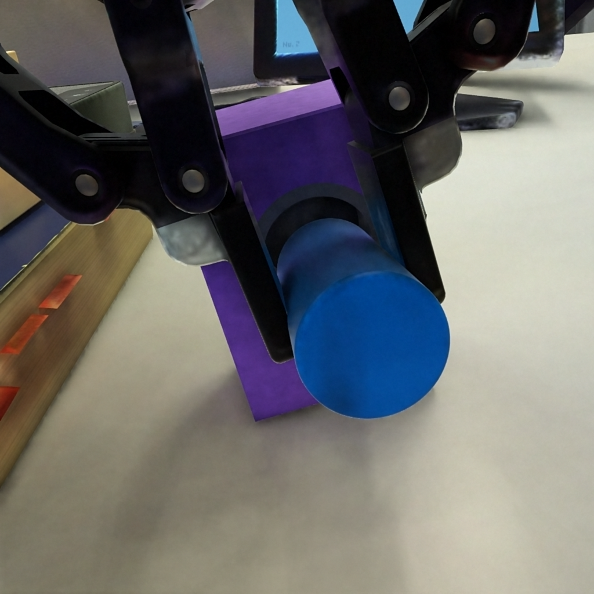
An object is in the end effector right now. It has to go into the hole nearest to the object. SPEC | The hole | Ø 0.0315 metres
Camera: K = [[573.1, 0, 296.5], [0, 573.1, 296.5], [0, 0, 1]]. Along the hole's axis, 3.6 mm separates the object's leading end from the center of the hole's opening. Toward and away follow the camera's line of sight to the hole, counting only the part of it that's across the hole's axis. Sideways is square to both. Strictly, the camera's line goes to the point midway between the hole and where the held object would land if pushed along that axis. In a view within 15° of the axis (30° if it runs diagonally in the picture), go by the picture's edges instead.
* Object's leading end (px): [328, 269]
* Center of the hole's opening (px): [318, 250]
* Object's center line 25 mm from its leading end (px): [342, 294]
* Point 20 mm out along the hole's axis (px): [334, 281]
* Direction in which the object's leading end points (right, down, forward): [-0.09, -0.29, 0.95]
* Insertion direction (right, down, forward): [-0.16, -0.46, 0.87]

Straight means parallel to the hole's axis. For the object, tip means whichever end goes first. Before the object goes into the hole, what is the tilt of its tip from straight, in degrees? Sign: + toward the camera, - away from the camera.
-12°

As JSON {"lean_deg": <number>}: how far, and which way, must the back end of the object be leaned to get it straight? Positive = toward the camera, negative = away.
{"lean_deg": -12}

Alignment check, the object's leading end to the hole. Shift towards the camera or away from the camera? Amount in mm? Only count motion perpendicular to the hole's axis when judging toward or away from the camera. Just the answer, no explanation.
4.9 mm towards

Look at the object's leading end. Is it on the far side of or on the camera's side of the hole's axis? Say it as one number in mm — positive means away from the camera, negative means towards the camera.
4.9
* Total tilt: 12 degrees
